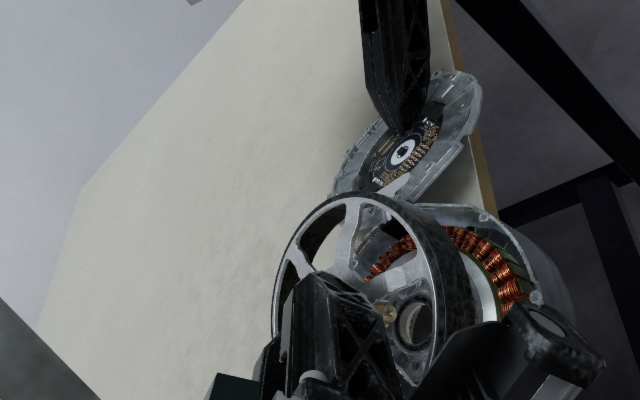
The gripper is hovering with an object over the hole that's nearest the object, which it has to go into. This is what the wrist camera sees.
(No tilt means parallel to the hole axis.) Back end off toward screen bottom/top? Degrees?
Toward screen bottom, 11°

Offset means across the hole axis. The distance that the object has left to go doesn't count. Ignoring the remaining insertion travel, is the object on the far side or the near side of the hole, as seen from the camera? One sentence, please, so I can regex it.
It is on the far side.
